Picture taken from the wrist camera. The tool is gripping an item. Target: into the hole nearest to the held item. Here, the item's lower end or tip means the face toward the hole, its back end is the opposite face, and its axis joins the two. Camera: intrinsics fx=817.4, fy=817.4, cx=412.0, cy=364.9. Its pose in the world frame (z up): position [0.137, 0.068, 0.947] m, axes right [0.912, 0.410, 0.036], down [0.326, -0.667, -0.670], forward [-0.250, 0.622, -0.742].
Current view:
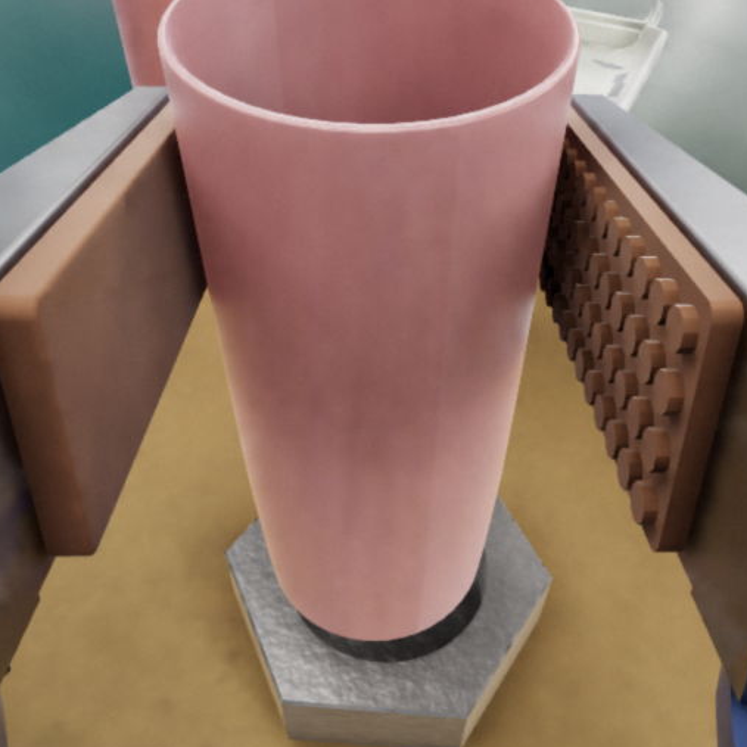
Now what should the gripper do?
Shift the item 2.1 mm to the right and 3.6 mm away from the viewer. Then slide it straight in.

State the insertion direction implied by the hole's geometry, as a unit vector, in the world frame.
[0.00, 0.00, -1.00]

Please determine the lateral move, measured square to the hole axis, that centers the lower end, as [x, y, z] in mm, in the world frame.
[0.4, 4.2, 0.0]

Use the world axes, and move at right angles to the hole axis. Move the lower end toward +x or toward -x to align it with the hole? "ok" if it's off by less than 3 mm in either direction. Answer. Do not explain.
ok
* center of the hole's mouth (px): [387, 564]
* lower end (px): [376, 544]
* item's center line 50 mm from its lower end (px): [374, 341]
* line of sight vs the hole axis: 28.4 degrees
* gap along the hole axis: 13.6 mm
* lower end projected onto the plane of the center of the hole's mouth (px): [376, 581]
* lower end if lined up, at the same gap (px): [388, 526]
